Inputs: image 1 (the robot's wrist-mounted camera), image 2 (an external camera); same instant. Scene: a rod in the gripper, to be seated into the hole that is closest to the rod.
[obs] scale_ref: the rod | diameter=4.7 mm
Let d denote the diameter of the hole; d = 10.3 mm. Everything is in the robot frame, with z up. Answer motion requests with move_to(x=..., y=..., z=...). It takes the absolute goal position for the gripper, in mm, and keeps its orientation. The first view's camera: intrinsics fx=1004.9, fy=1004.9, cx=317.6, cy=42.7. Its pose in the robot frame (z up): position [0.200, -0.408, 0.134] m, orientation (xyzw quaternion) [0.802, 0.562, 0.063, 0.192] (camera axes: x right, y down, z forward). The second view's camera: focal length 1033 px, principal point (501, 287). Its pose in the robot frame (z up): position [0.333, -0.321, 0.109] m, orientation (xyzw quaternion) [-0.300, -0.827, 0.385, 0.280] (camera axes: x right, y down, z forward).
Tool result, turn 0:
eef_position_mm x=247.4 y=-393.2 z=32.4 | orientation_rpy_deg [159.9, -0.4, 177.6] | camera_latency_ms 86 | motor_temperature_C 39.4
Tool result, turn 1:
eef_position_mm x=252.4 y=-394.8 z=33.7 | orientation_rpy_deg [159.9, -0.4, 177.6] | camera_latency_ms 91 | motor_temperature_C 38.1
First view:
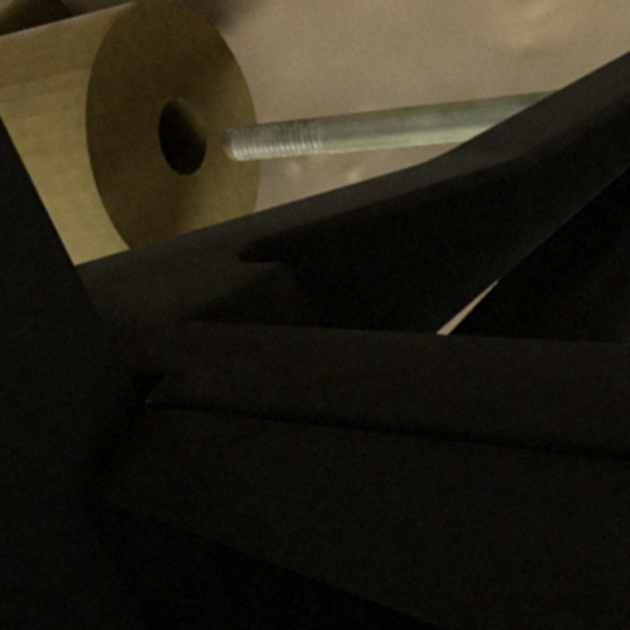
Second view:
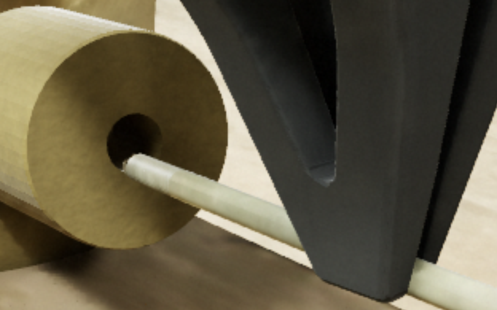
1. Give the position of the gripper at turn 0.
x=247.4 y=-393.2 z=32.4
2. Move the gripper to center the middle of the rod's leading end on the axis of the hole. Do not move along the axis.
move_to(x=249.1, y=-395.4, z=35.8)
